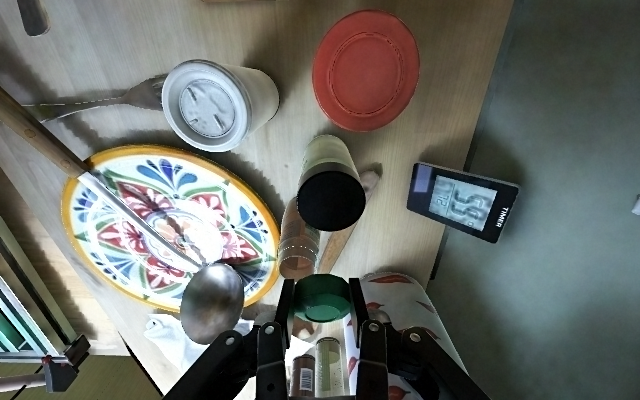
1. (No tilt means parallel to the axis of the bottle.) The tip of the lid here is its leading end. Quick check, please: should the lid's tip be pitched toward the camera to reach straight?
No

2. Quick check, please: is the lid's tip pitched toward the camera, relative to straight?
Yes

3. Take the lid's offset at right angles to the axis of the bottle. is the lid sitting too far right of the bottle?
yes

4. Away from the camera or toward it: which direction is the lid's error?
Toward the camera.

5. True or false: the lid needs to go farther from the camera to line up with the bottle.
True

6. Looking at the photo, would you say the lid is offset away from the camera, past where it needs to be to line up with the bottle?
No
